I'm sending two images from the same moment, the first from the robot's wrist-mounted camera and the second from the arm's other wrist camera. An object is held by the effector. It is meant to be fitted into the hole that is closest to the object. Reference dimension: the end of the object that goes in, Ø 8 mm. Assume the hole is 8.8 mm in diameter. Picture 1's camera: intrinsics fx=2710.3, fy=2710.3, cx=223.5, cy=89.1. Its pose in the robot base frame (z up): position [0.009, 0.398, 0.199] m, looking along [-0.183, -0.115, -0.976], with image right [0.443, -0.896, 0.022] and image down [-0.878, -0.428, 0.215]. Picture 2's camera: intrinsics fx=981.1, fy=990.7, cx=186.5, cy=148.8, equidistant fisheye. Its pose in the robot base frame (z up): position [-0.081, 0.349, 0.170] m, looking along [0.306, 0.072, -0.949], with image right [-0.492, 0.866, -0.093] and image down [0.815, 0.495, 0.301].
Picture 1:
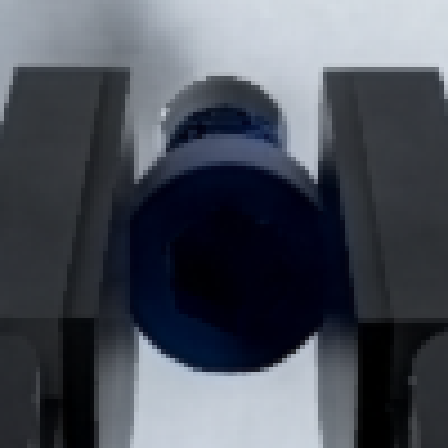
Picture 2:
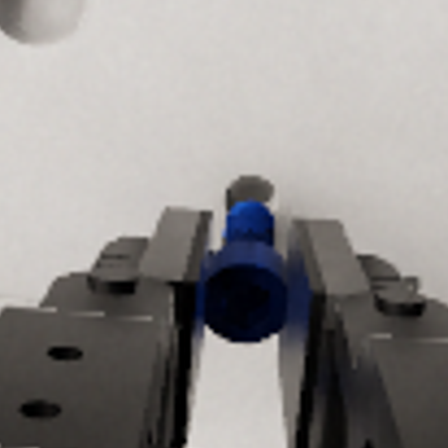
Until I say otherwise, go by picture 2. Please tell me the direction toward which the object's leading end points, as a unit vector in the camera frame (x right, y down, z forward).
[0.08, -0.33, 0.94]

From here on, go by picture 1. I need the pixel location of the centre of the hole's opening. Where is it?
[222, 139]

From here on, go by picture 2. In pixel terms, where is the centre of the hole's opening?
[251, 200]

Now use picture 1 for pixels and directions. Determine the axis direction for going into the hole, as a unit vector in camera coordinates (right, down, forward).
[-0.02, -0.22, 0.98]

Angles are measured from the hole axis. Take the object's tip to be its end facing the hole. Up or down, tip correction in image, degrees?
Up 2°

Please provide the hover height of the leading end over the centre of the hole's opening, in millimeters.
8.6

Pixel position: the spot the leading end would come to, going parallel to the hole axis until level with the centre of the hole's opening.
[220, 133]

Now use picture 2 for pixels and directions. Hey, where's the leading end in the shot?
[250, 222]

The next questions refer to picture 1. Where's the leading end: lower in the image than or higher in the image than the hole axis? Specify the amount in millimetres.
0.4 mm higher

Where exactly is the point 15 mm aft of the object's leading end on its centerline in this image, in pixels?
[225, 216]

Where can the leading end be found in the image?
[223, 163]

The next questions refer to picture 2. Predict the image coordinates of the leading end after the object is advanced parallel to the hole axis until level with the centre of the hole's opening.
[251, 203]

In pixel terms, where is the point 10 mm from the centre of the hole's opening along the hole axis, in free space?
[249, 222]

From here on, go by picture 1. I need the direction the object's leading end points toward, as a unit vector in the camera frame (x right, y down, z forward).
[-0.01, -0.19, 0.98]

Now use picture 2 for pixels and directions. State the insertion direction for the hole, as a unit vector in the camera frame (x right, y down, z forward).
[0.09, -0.30, 0.95]

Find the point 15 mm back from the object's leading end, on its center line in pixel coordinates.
[247, 263]

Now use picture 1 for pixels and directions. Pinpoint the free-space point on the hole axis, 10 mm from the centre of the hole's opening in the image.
[225, 174]

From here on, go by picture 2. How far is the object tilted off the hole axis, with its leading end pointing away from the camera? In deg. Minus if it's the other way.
-2

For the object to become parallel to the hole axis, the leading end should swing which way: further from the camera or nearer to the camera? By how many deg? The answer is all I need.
2° further
